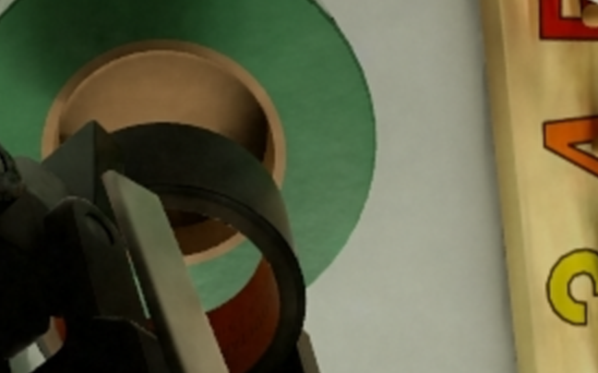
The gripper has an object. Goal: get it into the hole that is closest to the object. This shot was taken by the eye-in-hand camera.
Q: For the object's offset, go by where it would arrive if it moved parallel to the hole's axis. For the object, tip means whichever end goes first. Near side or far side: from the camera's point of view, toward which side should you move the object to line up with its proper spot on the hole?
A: Near side
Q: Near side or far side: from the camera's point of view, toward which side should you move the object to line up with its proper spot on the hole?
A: Near side
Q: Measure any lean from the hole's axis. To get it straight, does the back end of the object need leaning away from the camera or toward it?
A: Toward the camera
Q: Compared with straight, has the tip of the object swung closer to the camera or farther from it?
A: closer
